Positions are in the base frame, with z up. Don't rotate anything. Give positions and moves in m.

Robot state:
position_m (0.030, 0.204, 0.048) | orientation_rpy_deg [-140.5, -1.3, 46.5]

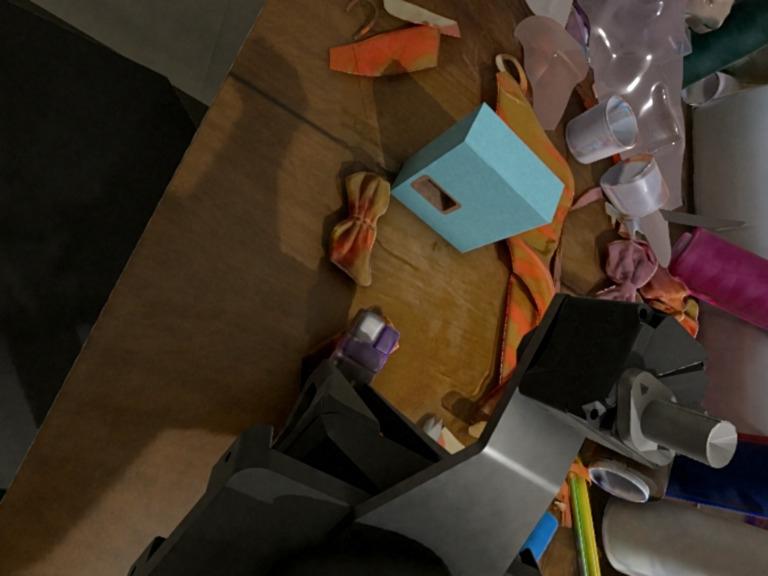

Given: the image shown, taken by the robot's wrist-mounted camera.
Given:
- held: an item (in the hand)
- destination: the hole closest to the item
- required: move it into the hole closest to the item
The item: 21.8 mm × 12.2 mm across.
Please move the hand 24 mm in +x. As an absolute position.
(0.054, 0.204, 0.048)
